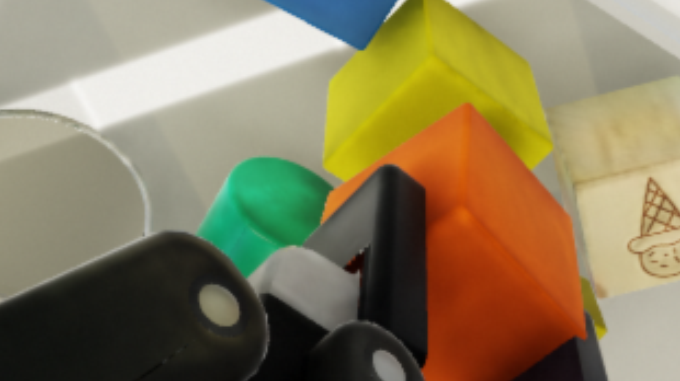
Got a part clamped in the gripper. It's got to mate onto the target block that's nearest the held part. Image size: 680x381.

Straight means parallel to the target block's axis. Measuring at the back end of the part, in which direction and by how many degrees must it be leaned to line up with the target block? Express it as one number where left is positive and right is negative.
-8°
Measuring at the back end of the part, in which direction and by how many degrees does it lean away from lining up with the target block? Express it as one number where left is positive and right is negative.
+8°
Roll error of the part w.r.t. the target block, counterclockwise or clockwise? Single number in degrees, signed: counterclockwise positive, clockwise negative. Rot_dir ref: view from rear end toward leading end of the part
-10
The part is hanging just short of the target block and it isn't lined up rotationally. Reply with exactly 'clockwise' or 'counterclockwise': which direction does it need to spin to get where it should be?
counterclockwise
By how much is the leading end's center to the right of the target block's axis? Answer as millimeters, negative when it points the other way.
0
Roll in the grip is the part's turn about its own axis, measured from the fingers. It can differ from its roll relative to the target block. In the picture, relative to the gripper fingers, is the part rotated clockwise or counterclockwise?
It's rotated clockwise.
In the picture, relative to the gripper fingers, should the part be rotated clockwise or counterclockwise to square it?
It should be rotated counterclockwise.
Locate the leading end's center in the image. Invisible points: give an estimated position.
[449, 204]
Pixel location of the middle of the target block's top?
[440, 159]
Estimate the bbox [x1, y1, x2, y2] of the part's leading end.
[325, 97, 576, 298]
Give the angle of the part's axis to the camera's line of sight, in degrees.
37 degrees
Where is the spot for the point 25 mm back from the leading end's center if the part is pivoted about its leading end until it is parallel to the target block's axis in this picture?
[469, 312]
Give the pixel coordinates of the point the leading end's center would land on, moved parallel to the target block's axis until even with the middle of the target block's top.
[442, 159]
